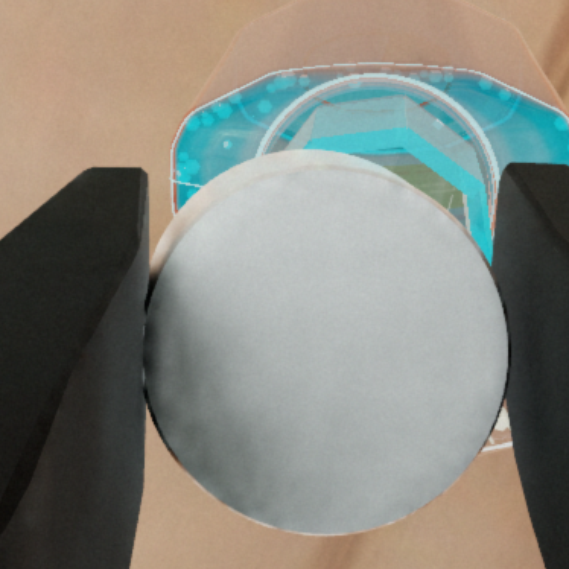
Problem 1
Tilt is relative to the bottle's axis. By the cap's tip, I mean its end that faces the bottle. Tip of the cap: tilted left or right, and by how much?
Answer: Left by 5.0°
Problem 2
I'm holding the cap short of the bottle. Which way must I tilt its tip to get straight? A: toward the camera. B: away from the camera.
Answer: A
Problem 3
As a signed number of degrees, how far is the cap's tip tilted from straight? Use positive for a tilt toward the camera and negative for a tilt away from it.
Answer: -10.4°
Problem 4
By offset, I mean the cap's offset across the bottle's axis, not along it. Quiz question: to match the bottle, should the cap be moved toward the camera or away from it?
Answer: Toward it
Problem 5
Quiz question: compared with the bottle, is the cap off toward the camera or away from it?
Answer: Away from it
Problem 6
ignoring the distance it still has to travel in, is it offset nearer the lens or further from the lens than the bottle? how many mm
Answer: further from the lens, 4 mm
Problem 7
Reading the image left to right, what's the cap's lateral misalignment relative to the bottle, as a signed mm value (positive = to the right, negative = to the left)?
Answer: -4 mm
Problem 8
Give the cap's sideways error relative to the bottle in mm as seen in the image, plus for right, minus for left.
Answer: -4 mm
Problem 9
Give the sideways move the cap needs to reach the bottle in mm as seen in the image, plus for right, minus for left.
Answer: +4 mm
